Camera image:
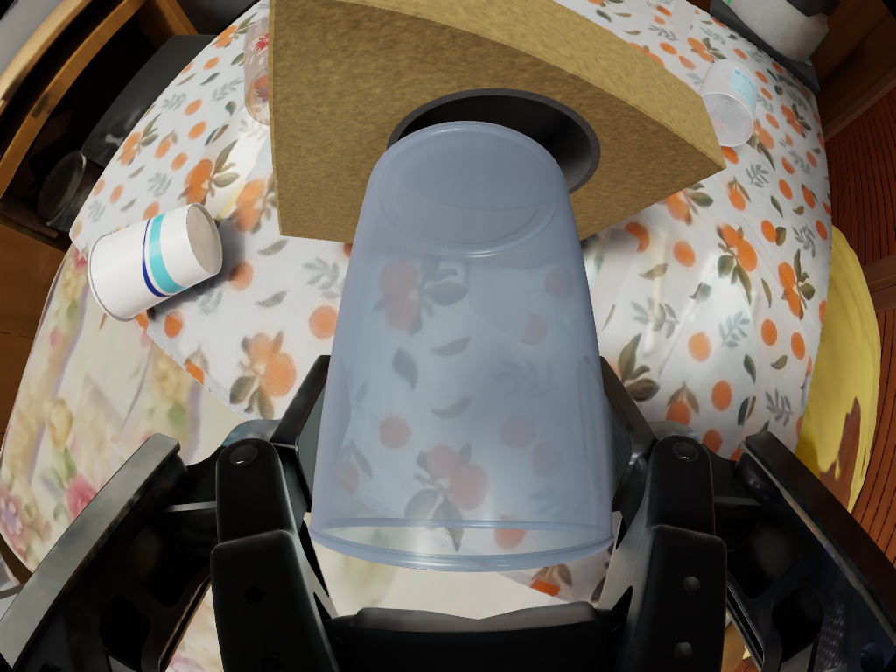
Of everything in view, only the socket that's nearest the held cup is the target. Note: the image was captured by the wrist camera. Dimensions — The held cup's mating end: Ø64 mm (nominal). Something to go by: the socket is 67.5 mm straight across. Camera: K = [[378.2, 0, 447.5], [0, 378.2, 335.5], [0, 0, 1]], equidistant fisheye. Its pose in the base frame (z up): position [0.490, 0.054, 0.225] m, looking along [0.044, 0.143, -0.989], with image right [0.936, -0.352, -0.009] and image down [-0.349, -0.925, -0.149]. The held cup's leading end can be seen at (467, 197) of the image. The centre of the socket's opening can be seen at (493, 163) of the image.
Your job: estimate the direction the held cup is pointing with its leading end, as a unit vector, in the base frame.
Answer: [0.37, 0.89, -0.25]

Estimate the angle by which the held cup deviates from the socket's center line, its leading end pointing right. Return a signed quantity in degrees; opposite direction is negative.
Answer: -1

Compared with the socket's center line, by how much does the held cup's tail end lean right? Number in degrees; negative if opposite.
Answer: 1

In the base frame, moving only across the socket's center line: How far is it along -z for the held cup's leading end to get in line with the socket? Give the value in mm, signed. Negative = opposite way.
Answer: 2.4

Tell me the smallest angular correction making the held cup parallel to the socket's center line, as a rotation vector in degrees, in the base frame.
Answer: [13, -6, 0]

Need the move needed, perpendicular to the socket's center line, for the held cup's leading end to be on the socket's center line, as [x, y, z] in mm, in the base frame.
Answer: [8.4, -3.4, -2.4]

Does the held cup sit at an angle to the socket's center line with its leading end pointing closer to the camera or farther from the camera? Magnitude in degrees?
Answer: farther, 15°

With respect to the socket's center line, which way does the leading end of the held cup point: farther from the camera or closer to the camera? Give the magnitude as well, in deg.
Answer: farther, 15°

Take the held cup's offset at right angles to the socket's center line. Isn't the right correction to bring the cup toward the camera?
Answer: No

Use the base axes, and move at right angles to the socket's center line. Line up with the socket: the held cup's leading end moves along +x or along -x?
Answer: +x

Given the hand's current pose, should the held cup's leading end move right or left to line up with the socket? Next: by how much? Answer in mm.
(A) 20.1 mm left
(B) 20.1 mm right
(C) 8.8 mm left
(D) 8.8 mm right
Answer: D

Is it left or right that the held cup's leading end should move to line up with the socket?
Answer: right
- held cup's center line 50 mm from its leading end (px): (465, 343)
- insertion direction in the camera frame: [0.03, -0.99, 0.15]
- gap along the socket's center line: 15.9 mm
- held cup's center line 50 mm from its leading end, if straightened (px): (464, 354)
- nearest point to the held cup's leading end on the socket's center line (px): (494, 202)
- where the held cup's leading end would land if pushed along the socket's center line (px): (467, 157)
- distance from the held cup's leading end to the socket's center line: 9.4 mm
